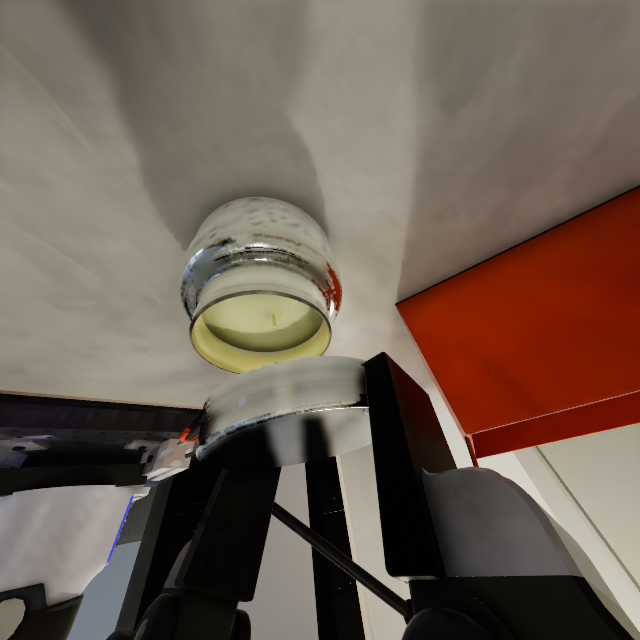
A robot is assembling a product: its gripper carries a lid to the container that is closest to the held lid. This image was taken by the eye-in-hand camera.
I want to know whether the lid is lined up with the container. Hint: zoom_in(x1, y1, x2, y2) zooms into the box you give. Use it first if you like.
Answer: zoom_in(150, 190, 510, 550)
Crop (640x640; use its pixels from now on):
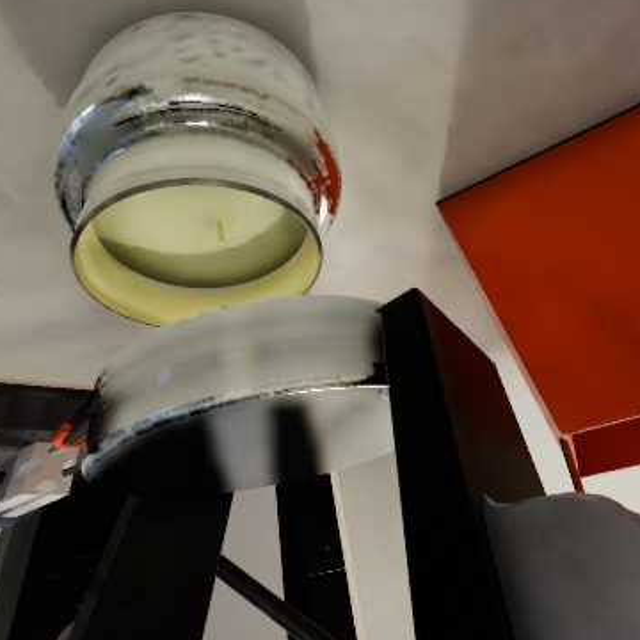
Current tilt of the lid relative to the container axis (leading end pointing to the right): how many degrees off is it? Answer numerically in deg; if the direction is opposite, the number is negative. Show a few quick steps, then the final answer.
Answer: Leading end at [272, 381]
10 mm back along its center line: [279, 435]
If it were straight, that would be at [277, 436]
The difference has a component of 1.7 px to the right
At about 5.48 px/mm, that's 1.7 / 5.48 = 0.3 mm
Its tail end leans asin(0.3 / 10) = 2° that way, so its leading end points to the left
Answer: -2
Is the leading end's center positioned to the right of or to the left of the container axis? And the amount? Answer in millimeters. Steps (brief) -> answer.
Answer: Leading end at [272, 381], container at [205, 273]
Gap along the axis ≈ 28.0 mm
Pushed straight on, it lands at [262, 269]
Its miss has a component of 57.0 px to the right
Scale that way ≈ 4.11 px/mm
Offset = 57.0 / 4.11 = 13.9 mm
Answer: Right, 13.9 mm
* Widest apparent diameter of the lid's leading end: 334 px
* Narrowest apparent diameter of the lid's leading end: 131 px
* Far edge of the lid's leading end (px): [265, 428]
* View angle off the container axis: 54°
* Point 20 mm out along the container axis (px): [202, 350]
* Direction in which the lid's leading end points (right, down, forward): [-0.17, -0.73, 0.66]
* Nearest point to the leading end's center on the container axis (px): [201, 389]
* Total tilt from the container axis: 2°
